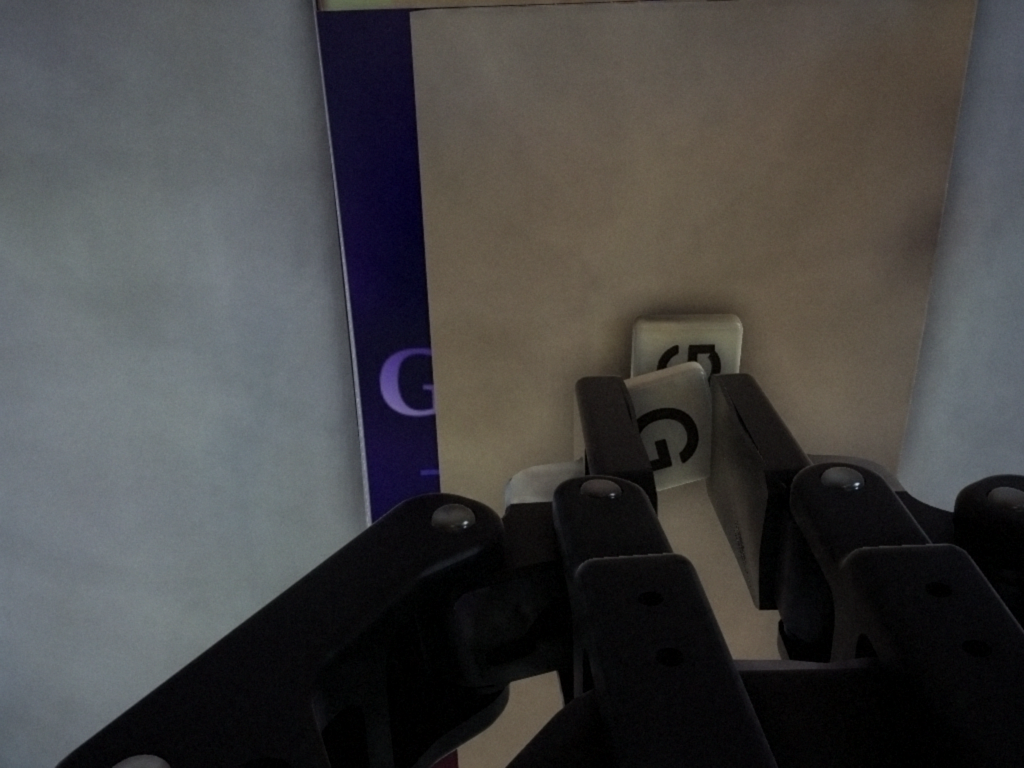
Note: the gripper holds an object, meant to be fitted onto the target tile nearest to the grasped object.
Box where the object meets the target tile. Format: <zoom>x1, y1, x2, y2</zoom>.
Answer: <zoom>510, 210, 810, 510</zoom>
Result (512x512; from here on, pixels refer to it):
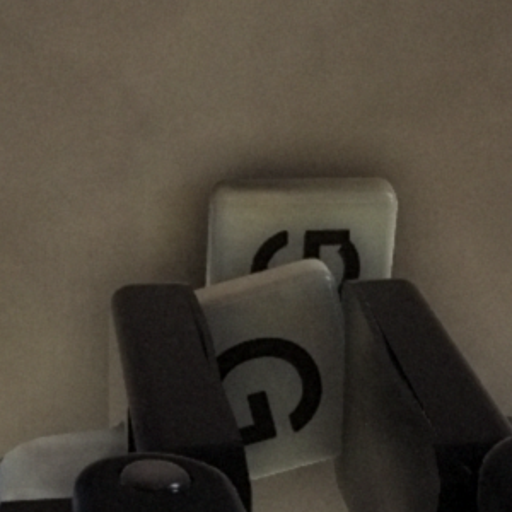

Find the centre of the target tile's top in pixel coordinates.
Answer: (302, 276)

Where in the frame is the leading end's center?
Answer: (249, 369)

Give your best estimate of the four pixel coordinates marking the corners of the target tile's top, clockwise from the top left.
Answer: (214, 194), (402, 191), (385, 355), (206, 358)

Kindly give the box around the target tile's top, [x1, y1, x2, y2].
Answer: [206, 191, 402, 358]

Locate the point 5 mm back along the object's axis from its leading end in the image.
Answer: (258, 386)

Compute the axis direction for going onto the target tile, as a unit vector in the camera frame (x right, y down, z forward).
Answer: [-0.01, -0.46, 0.89]

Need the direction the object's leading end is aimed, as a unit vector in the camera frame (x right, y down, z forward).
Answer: [-0.03, -0.30, 0.95]

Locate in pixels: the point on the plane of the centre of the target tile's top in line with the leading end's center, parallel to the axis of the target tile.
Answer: (231, 300)

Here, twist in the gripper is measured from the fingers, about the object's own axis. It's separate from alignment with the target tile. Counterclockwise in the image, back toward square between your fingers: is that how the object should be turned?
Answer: No

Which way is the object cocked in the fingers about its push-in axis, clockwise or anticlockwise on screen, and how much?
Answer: anticlockwise, 14.3°

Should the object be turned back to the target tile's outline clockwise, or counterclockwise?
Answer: clockwise

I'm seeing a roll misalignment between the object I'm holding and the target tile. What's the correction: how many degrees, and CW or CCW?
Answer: 14.9° CW

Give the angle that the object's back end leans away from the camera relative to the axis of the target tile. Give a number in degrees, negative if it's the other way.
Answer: -9.1

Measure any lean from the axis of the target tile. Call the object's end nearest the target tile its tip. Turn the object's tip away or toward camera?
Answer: toward

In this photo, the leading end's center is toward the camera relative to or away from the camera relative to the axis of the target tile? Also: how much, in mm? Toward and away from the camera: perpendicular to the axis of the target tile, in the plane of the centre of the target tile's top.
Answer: 0.2 mm away

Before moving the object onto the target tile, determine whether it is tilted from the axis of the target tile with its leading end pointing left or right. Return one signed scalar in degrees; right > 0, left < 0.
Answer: -4.3

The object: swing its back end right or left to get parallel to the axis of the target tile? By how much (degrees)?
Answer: 4.3° left
